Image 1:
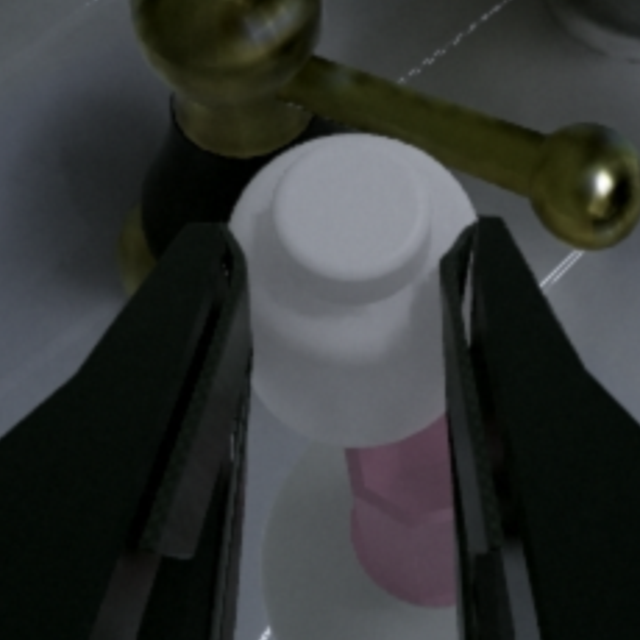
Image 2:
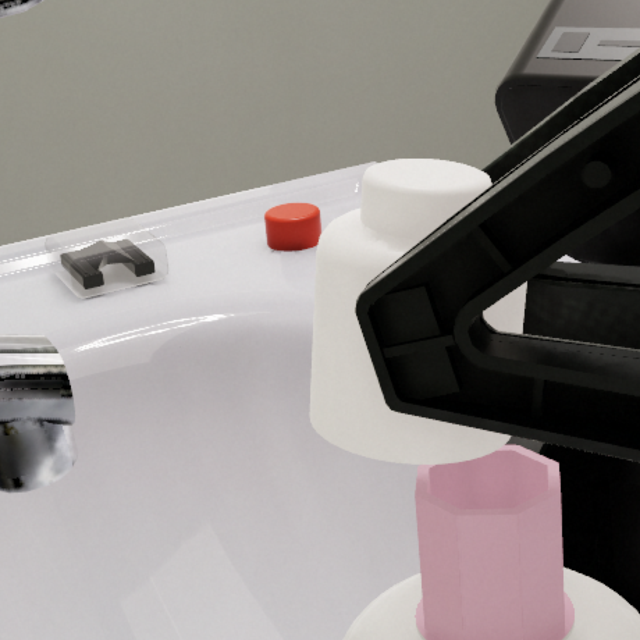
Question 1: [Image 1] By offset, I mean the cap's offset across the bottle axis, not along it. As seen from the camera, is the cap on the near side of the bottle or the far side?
far
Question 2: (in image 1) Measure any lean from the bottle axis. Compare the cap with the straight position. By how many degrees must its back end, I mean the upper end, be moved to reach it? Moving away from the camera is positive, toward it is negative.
+7°
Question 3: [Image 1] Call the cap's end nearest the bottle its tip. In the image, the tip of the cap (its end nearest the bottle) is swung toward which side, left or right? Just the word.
left
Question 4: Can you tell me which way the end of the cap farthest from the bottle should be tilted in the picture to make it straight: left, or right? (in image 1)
Left
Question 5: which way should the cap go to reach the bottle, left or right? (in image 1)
right
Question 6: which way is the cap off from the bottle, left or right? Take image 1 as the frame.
left
